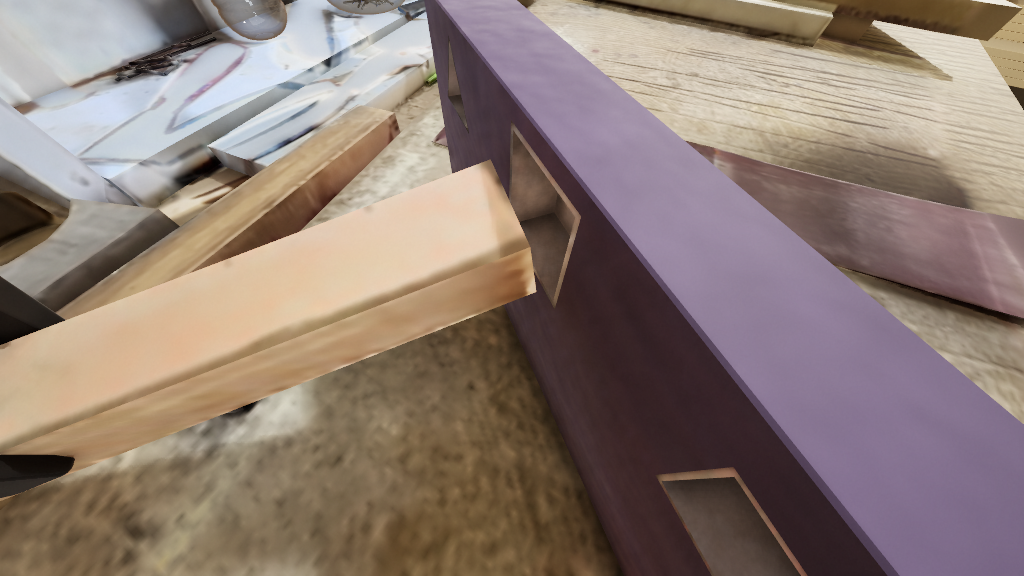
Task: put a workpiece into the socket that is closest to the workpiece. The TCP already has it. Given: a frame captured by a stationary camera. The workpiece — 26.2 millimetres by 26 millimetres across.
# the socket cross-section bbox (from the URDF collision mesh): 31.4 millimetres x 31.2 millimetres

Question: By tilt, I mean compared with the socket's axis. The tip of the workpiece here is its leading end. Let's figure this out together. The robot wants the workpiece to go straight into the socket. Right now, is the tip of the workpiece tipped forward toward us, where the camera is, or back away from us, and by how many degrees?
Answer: Forward toward us, 11 degrees.
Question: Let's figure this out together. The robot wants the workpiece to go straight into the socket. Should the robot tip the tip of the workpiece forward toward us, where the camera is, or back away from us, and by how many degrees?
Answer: Back away from us, 11 degrees.
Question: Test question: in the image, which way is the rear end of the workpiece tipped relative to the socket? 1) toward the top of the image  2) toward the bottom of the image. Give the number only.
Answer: 2
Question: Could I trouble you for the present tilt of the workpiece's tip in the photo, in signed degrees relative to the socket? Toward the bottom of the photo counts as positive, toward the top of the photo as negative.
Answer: -5°
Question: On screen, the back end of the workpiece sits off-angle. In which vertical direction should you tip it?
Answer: Up
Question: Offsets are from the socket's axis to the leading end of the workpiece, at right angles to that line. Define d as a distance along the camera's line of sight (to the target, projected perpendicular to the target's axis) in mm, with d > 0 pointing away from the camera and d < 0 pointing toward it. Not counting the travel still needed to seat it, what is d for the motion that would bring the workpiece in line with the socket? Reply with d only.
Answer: -2.7
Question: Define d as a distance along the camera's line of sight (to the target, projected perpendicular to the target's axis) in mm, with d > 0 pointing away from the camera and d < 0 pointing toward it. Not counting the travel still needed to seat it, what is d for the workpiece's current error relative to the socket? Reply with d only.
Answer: 2.7
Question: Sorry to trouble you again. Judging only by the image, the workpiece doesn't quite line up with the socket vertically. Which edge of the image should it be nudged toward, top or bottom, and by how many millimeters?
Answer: Top, 1.1 mm
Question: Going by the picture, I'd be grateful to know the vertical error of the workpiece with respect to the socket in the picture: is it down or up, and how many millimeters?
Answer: Down, 1.1 mm
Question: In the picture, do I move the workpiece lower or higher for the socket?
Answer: Move it higher in the picture.
